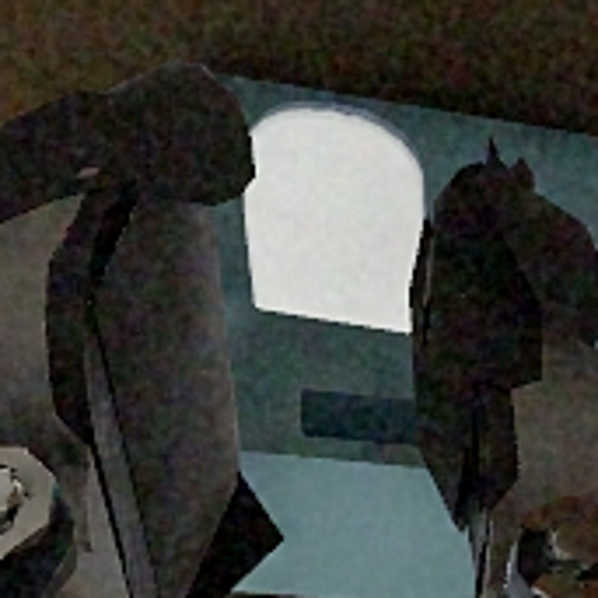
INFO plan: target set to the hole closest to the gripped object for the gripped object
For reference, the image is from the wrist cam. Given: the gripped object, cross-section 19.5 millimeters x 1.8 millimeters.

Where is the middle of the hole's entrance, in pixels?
[392, 421]

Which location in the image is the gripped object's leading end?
[337, 316]

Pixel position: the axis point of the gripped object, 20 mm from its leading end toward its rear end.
[335, 216]

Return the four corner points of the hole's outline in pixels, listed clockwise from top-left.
[300, 388], [478, 408], [484, 453], [301, 435]

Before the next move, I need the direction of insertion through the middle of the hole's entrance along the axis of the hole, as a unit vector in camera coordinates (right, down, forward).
[-0.26, 0.64, 0.72]

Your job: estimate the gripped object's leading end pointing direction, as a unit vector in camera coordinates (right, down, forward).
[-0.02, 0.54, 0.84]

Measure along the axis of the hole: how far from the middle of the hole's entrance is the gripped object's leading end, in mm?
24.5 mm

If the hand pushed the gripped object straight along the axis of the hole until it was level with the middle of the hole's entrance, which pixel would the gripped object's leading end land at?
[295, 432]

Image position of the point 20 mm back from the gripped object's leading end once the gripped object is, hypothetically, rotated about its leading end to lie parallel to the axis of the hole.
[380, 197]

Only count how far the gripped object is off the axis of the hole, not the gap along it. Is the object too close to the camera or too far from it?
Too close

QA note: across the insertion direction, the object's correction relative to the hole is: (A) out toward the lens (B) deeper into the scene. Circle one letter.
B

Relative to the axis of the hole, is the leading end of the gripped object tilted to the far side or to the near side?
Far side

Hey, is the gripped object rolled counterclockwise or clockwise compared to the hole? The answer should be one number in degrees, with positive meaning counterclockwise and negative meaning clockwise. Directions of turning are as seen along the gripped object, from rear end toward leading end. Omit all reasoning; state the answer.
-12

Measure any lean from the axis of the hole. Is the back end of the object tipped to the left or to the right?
left

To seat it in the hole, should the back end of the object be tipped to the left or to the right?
right

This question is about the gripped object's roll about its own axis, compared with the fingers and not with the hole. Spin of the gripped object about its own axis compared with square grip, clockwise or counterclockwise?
Clockwise
